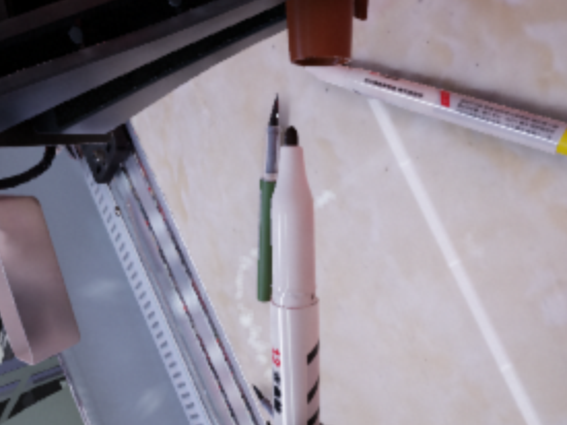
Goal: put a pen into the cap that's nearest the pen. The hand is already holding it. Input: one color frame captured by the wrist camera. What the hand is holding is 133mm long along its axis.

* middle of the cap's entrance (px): [320, 62]
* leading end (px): [291, 125]
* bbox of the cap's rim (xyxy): [293, 57, 347, 66]
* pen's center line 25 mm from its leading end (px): [293, 261]
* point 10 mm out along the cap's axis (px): [321, 123]
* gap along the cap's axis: 0.010 m
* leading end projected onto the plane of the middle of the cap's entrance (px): [289, 61]
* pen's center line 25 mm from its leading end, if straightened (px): [295, 260]
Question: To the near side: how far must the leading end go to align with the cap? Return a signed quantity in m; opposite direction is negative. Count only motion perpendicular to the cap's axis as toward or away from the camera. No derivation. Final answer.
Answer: -0.002
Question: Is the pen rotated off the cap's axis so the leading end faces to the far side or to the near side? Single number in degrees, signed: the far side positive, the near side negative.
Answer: 2
